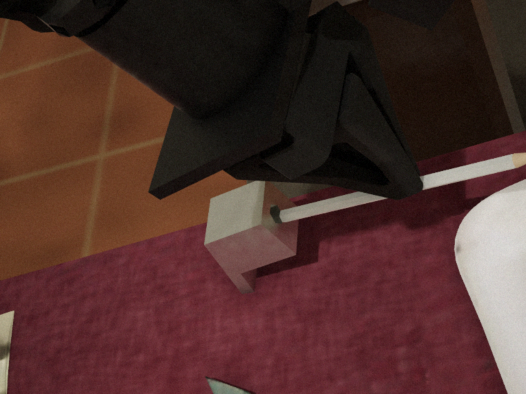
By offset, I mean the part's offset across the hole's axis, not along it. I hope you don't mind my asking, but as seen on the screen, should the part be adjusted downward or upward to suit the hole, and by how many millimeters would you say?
Upward, 2.1 mm
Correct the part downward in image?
No
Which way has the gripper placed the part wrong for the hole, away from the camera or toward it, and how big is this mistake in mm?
Away from the camera, 2.4 mm.
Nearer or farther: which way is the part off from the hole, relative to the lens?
Farther
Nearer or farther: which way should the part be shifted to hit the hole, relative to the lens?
Nearer
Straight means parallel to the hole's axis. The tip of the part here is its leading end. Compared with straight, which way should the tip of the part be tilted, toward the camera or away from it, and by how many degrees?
Toward the camera, 4°
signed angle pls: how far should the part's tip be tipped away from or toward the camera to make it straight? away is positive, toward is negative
-4°
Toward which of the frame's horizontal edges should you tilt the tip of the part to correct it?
Toward the bottom edge
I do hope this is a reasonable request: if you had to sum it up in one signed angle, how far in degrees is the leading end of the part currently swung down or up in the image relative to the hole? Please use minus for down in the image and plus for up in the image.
+5°
